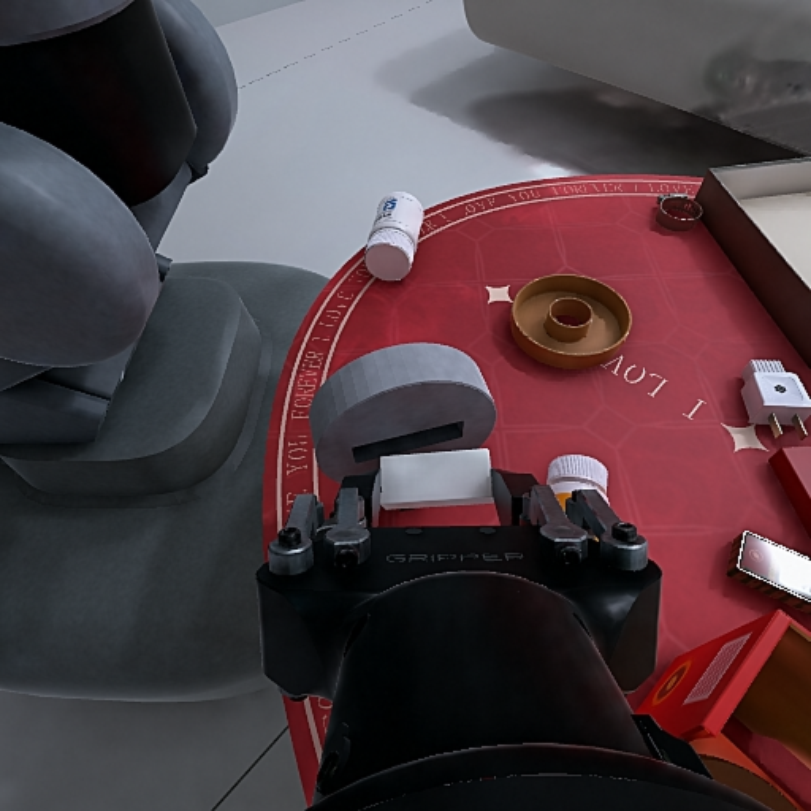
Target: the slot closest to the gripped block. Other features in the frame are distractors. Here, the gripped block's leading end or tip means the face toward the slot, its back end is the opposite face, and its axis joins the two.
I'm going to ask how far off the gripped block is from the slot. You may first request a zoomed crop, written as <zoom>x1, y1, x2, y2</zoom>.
<zoom>320, 310, 590, 580</zoom>
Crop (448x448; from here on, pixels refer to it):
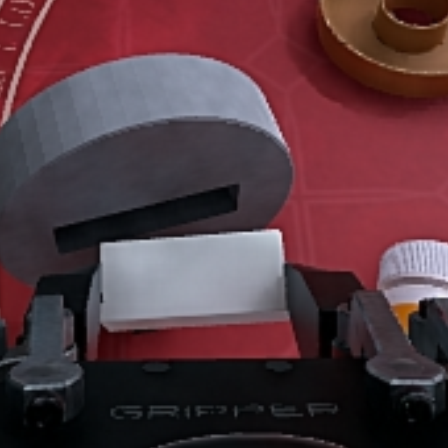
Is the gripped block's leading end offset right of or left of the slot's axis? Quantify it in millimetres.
9.6 mm right
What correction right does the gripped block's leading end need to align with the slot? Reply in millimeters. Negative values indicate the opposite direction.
-9.6
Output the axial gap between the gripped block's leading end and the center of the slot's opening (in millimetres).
10.2
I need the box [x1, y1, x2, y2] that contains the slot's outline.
[51, 182, 239, 255]
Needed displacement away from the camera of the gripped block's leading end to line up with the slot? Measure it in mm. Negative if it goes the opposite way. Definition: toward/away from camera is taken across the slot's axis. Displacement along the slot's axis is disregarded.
-1.9
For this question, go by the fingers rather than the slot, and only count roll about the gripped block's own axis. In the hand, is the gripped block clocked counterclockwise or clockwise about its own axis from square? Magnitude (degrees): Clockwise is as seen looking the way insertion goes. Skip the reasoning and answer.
10° counterclockwise
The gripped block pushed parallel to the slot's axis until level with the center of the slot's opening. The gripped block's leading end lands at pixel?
(181, 212)
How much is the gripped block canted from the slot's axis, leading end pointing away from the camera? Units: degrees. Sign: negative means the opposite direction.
-8
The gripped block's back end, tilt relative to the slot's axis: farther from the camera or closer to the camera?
Farther
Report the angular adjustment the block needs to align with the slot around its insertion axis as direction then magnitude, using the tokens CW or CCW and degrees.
CW 10
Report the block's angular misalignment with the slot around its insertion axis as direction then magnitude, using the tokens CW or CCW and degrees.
CCW 10
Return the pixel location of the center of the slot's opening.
(148, 219)
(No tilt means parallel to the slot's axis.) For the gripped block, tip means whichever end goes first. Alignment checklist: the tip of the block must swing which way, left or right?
left
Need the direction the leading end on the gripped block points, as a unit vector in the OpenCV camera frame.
[-0.01, -0.91, 0.42]
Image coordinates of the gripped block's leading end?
(191, 242)
